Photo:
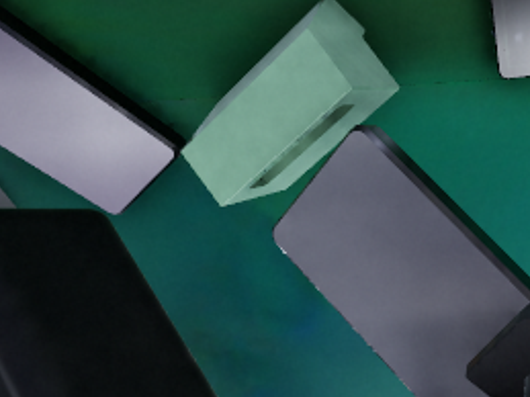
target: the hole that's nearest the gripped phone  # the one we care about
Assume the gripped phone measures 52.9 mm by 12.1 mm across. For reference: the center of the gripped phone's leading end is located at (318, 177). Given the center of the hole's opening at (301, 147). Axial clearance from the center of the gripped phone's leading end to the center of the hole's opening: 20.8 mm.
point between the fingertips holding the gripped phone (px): (511, 366)
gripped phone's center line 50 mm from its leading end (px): (419, 283)
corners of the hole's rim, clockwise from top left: (246, 190), (340, 105), (356, 104), (266, 185)
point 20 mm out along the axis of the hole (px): (331, 187)
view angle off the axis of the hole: 75 degrees
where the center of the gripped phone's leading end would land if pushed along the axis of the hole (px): (282, 128)
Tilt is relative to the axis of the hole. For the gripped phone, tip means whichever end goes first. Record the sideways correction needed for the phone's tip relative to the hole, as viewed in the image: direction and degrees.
Right, 6°
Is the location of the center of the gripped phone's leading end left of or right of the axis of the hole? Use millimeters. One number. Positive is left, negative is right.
1.5
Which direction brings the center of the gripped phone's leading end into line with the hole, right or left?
right
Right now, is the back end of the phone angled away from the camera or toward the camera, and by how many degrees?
Toward the camera, 9 degrees
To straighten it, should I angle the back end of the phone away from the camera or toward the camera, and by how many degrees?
Away from the camera, 9 degrees
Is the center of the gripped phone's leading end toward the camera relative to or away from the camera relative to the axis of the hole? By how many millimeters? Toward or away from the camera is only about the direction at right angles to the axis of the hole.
Hard to tell from this view: somewhere between 43.0 mm toward and 30.0 mm toward. A closer look or another angle would help.
